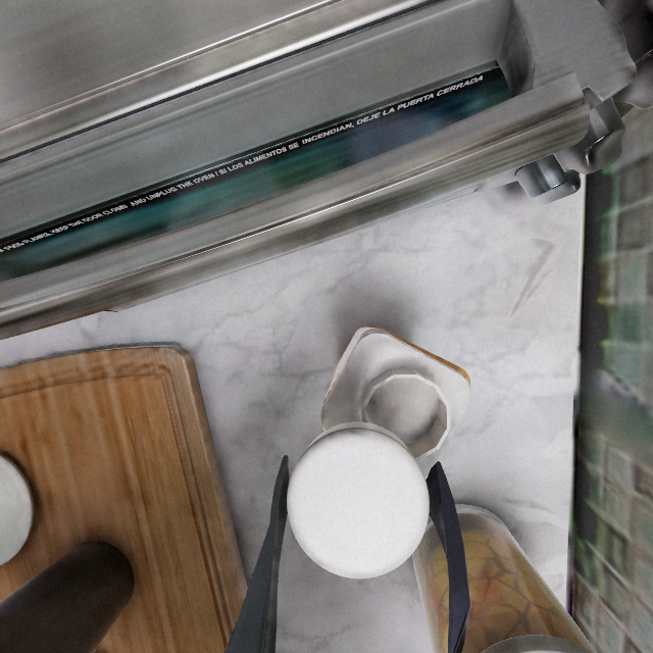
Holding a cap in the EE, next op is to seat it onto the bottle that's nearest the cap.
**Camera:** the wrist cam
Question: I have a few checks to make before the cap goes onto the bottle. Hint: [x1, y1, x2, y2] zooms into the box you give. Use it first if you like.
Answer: [180, 310, 510, 640]
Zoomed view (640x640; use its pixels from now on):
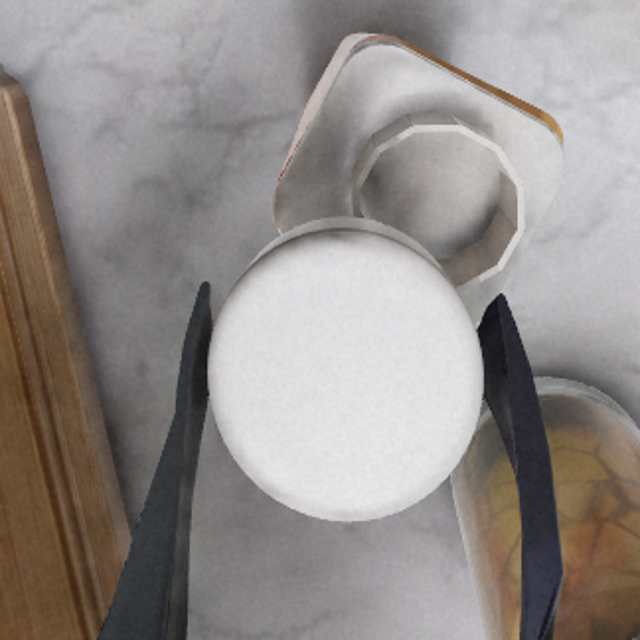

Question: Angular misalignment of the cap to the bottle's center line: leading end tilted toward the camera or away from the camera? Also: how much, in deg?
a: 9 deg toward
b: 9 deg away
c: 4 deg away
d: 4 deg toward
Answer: b

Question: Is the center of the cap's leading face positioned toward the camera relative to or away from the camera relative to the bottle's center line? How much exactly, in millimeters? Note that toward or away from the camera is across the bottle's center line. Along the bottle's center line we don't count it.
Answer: away, 9.9 mm

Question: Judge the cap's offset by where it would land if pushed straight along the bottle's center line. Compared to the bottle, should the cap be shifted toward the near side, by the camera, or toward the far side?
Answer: Toward the near side, 9.9 mm.

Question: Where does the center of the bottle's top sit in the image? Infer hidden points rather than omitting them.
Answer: (438, 209)

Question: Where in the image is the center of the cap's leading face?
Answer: (344, 340)

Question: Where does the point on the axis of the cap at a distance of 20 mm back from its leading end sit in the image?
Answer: (345, 378)

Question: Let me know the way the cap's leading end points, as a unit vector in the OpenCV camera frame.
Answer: [0.07, 0.12, 0.99]

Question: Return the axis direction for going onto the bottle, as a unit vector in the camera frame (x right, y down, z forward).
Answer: [0.07, -0.04, 1.00]

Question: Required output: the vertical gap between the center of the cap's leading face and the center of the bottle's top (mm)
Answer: 30.8 mm

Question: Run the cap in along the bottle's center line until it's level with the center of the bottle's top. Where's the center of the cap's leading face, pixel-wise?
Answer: (343, 276)

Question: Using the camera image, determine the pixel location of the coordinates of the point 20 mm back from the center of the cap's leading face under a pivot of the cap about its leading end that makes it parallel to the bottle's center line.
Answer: (346, 400)

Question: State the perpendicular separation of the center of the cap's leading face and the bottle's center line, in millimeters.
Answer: 25.2 mm
